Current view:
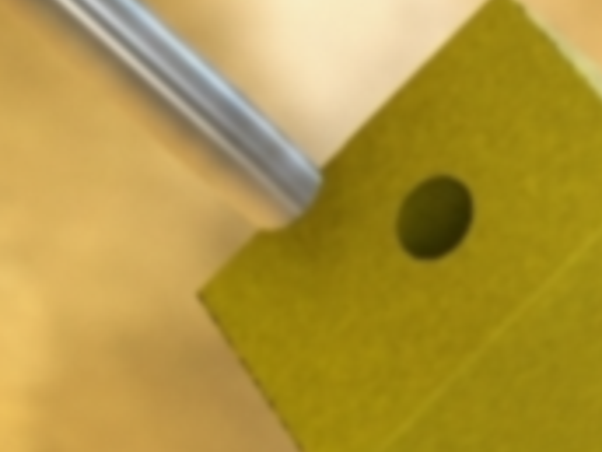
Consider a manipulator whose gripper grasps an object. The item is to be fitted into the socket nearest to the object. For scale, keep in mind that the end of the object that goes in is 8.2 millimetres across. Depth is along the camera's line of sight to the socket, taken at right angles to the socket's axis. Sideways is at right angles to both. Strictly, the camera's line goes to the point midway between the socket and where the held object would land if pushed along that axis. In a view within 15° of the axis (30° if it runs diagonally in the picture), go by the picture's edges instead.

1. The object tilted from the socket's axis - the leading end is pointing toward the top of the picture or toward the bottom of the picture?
Down

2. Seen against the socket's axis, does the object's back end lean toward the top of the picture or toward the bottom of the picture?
Up

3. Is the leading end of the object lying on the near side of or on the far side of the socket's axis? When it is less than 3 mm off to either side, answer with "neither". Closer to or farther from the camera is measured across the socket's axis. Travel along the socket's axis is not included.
Near side

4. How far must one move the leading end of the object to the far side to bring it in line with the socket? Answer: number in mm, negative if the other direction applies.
5

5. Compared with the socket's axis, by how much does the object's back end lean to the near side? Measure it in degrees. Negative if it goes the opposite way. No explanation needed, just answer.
-11

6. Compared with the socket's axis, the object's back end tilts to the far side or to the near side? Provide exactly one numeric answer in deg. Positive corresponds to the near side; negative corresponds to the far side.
-11
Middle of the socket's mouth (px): (434,217)
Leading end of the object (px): (286,194)
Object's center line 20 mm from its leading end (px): (142,65)
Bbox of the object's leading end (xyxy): [251, 159, 321, 231]
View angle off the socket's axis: 39°
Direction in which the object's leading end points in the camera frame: [0.47, 0.57, 0.67]
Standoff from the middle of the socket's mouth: 26 mm
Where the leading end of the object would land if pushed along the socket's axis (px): (436,285)
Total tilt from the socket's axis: 14°
